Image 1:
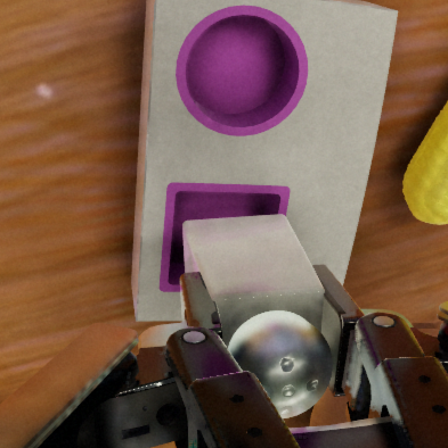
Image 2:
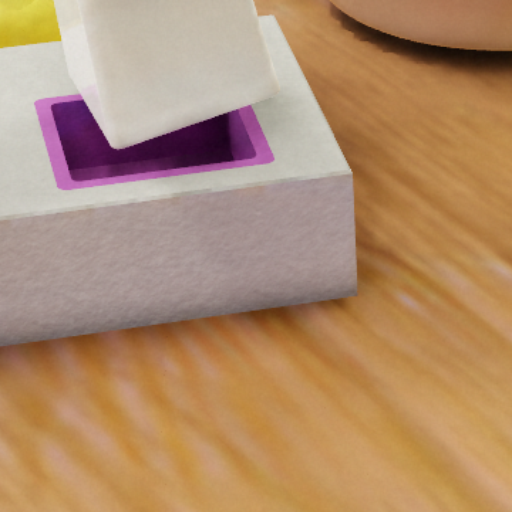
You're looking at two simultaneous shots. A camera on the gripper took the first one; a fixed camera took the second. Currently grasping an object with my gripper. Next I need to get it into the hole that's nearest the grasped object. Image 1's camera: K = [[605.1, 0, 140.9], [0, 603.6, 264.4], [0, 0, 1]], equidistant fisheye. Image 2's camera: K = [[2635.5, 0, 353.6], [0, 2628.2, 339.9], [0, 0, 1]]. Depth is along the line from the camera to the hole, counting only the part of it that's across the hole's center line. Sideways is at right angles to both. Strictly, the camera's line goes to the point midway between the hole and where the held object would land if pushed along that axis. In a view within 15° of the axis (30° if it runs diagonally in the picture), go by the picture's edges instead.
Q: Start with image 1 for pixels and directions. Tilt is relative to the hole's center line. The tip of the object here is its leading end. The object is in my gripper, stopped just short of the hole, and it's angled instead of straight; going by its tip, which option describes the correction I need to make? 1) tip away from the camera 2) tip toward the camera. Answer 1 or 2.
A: 2
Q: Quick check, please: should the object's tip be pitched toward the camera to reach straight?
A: Yes
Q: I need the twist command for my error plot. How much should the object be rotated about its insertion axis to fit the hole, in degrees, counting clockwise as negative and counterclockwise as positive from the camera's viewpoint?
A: -7°
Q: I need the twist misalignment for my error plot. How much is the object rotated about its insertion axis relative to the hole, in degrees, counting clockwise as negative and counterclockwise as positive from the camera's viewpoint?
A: 7°
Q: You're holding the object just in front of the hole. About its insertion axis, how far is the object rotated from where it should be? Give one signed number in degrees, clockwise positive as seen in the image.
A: -7°
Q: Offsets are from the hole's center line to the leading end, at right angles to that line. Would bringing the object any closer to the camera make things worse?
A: No
